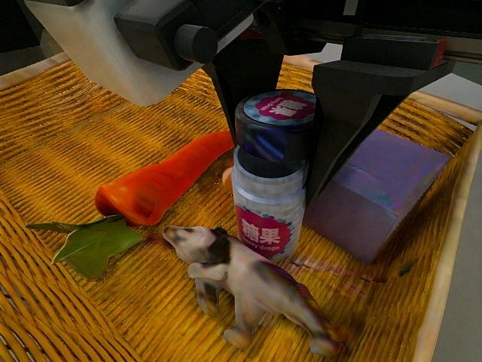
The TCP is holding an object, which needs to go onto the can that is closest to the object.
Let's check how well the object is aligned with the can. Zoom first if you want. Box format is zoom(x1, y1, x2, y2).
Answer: zoom(180, 30, 370, 220)
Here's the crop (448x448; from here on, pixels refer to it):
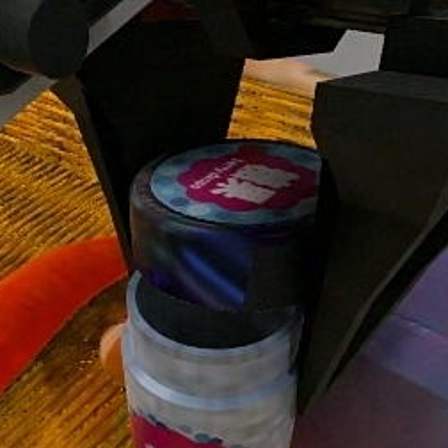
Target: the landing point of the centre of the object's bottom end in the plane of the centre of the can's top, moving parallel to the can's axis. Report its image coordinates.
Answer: (239, 266)
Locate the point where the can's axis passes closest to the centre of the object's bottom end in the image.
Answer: (215, 276)
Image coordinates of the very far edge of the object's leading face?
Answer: (242, 201)
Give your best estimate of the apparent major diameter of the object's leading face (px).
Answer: 220 px
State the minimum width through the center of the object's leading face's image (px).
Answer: 111 px
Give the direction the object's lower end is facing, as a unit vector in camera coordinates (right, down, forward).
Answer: [0.05, 0.77, 0.63]
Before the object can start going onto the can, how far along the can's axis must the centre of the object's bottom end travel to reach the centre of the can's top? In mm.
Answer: 4.6 mm
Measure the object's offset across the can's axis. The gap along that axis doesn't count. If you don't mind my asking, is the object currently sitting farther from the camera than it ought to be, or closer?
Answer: farther
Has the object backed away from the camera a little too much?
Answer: Yes
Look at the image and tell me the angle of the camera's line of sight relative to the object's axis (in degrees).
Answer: 60 deg
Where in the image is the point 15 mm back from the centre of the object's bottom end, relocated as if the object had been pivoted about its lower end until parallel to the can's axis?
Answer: (244, 192)
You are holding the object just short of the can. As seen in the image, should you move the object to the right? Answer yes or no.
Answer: No
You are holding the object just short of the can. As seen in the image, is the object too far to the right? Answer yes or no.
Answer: Yes
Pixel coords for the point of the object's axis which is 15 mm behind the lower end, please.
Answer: (243, 188)
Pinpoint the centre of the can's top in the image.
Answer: (214, 292)
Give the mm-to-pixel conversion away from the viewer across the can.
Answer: 2.9
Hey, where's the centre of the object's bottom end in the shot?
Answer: (240, 250)
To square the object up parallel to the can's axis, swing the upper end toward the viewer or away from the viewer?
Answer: Toward
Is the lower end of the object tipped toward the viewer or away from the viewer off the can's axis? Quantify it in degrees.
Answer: Toward, 6 deg
